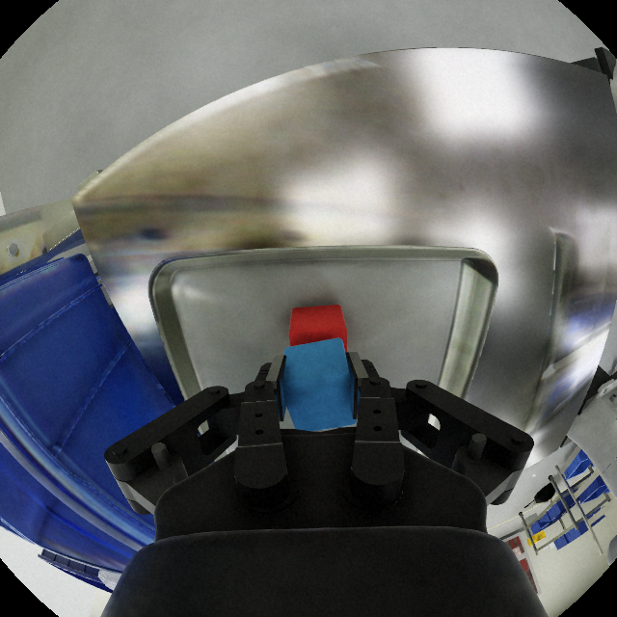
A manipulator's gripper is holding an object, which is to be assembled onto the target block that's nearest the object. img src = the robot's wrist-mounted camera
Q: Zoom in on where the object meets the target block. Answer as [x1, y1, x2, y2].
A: [250, 280, 400, 430]
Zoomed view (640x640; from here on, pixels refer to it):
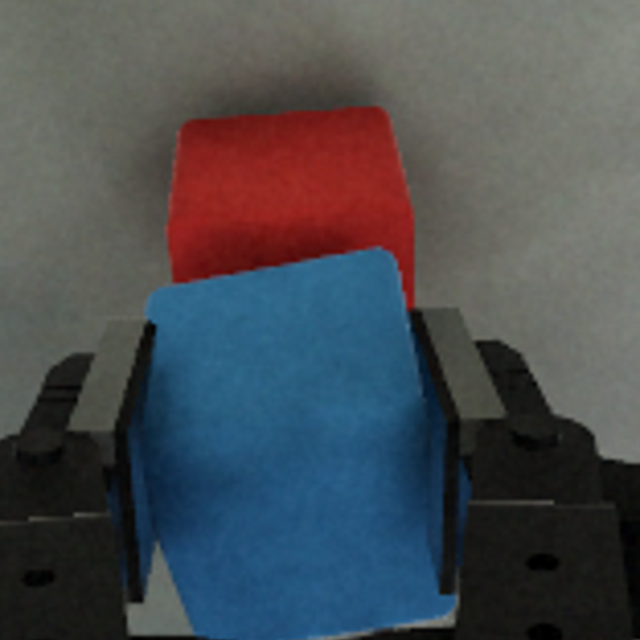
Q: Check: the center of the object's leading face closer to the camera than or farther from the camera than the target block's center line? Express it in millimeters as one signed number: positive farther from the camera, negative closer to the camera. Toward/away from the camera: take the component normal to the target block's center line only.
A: 0
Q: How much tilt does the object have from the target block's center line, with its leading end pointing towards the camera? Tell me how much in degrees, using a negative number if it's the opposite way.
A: -1.3
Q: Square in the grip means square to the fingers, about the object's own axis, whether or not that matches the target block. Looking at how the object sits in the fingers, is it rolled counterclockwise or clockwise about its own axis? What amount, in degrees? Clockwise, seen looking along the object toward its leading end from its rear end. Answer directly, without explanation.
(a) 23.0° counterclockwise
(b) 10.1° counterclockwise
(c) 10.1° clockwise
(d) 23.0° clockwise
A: b
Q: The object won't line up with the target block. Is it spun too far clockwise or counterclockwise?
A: It's spun 7.8° too far counterclockwise.
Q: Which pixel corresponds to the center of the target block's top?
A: (297, 331)
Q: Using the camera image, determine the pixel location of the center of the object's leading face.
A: (294, 372)
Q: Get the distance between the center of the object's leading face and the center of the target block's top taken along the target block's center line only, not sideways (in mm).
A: 10 mm
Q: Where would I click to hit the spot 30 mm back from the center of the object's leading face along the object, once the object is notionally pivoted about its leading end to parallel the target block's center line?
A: (301, 520)
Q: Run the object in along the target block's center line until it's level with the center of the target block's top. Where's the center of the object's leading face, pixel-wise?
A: (292, 330)
